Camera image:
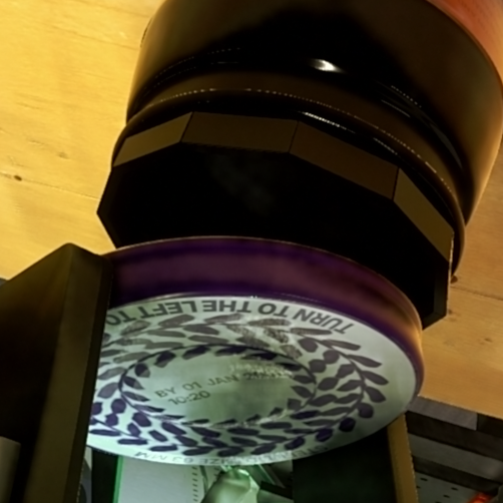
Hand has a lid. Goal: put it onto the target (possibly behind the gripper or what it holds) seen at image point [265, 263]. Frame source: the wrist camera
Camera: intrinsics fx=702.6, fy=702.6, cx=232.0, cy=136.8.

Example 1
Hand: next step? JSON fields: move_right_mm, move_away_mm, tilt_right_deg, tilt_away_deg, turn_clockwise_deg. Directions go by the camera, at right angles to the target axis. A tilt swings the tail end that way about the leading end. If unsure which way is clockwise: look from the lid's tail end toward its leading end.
{"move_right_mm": 3.2, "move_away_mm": -12.1, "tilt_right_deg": -17, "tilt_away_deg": 5, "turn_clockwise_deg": 0}
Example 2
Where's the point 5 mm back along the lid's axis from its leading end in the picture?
(217, 378)
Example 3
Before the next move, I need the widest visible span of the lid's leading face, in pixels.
407
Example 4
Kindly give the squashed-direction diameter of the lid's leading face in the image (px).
191
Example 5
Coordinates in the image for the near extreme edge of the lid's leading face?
(244, 234)
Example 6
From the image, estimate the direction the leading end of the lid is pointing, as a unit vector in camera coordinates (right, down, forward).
[-0.01, -0.73, 0.68]
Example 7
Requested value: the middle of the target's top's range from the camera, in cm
11.8 cm
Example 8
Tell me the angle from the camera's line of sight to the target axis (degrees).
61
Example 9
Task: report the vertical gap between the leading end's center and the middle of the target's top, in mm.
11.7
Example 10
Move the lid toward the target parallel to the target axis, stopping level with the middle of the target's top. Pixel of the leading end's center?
(237, 289)
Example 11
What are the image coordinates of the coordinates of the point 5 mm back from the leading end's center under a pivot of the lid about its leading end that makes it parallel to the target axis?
(208, 377)
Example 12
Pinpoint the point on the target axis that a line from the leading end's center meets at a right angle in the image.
(245, 327)
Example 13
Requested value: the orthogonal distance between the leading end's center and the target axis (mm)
12.6
